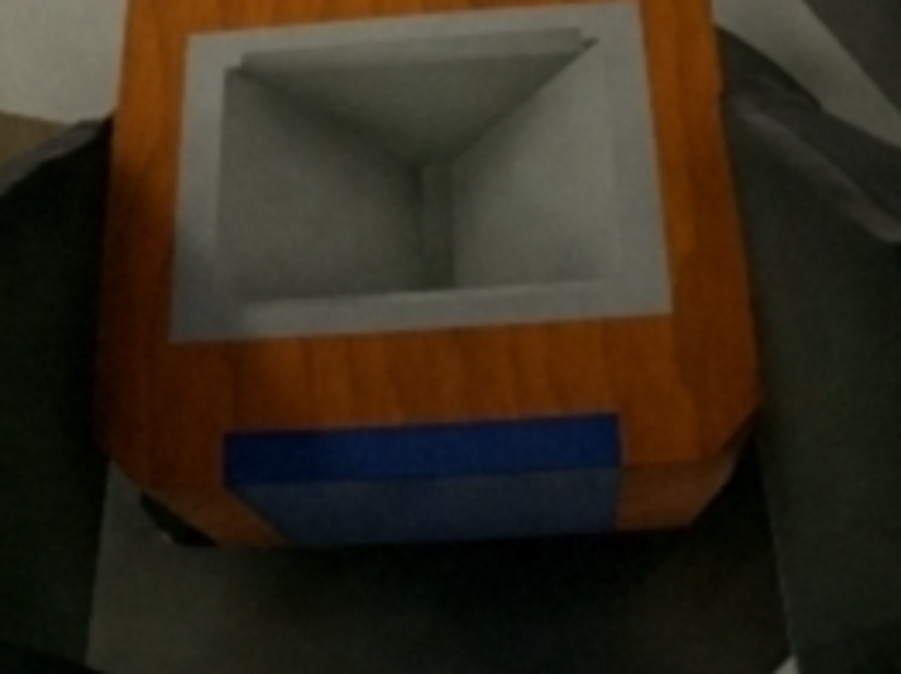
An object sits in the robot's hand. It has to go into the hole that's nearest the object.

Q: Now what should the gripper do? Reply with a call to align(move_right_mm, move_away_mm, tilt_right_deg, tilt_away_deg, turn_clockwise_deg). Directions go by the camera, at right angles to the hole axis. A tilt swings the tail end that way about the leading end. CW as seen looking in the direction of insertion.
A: align(-5.5, 3.6, 0, 12, 5)
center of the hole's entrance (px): (410, 319)
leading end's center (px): (445, 282)
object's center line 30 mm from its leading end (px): (414, 172)
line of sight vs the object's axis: 22°
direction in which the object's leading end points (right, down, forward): [0.09, 0.41, 0.91]
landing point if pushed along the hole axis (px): (459, 327)
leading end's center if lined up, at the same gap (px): (394, 273)
